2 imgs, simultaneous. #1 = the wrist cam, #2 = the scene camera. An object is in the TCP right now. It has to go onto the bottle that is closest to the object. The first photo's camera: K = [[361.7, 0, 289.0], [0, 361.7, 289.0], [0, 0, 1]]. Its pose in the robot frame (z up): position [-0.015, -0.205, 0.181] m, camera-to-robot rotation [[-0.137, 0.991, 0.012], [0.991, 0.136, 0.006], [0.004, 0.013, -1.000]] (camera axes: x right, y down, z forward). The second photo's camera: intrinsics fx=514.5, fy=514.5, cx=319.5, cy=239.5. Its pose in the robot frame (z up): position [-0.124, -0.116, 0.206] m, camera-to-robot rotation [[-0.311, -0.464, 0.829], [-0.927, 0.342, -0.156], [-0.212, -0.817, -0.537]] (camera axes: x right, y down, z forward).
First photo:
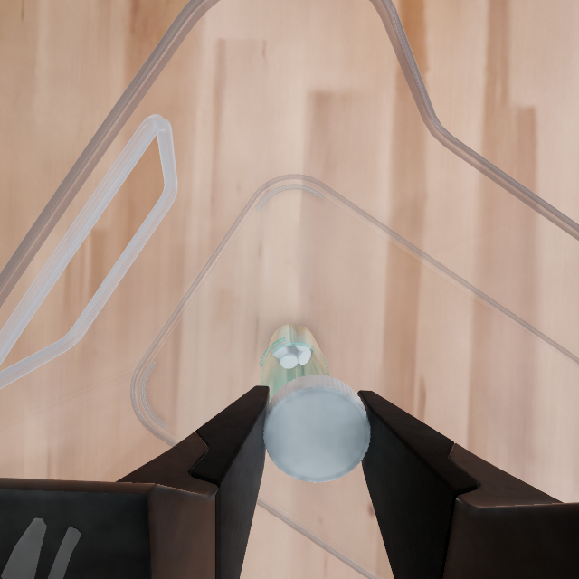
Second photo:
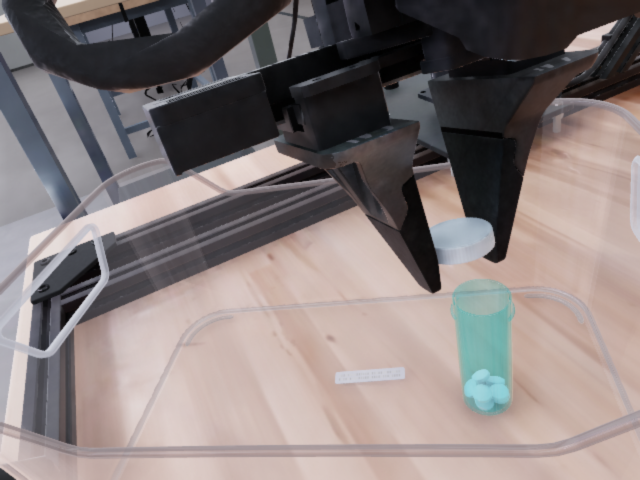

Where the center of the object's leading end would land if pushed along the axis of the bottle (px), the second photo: (462, 294)
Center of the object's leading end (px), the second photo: (458, 247)

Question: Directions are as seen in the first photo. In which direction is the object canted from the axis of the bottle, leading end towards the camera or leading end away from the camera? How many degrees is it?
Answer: 10° towards

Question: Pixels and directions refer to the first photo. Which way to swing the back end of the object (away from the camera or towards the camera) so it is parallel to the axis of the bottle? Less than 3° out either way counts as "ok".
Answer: Towards
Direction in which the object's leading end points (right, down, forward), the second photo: [0.28, 0.88, 0.38]
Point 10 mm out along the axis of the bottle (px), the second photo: (480, 276)
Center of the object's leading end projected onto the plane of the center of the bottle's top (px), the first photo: (309, 394)
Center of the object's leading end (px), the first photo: (315, 421)
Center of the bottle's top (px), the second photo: (481, 296)
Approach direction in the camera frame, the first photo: [0.00, -0.01, 1.00]
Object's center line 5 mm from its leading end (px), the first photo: (316, 432)

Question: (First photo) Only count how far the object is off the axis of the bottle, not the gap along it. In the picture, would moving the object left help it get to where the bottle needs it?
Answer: Yes
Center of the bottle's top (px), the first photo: (295, 377)

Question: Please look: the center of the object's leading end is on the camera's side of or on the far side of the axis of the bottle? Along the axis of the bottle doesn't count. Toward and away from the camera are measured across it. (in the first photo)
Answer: Far side

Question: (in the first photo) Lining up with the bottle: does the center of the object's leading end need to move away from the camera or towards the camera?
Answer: Towards
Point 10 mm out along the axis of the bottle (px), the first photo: (295, 385)

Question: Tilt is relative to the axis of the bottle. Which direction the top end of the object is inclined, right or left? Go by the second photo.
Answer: It is inclined to the left.
